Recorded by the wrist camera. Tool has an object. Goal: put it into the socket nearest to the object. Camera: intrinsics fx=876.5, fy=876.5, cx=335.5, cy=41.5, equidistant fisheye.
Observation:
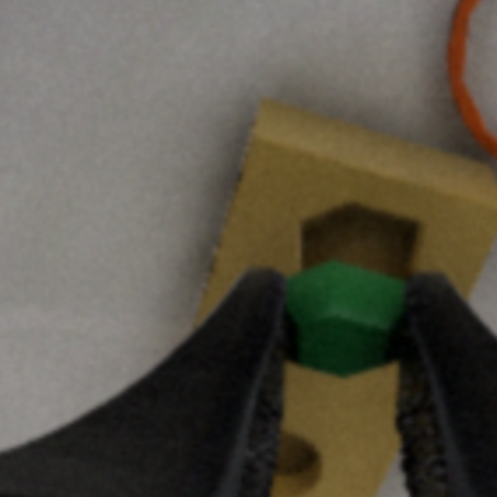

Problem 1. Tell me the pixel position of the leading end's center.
(341, 300)
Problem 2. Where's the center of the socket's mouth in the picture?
(357, 256)
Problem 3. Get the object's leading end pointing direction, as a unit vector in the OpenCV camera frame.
[0.01, -0.22, 0.97]
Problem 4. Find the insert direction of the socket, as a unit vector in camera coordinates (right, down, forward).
[0.00, -0.24, 0.97]
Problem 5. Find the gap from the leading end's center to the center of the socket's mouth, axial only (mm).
25.2
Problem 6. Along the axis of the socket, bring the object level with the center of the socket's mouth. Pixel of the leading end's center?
(341, 227)
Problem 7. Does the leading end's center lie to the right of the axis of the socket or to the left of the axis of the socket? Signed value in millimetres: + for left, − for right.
+2.7
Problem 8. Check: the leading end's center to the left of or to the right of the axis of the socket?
left
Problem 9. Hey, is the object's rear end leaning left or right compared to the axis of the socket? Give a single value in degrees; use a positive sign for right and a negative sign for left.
-1
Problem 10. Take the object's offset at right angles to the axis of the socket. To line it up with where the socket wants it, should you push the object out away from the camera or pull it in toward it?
Push out
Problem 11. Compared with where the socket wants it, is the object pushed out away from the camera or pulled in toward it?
Pulled in
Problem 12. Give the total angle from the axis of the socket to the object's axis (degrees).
1
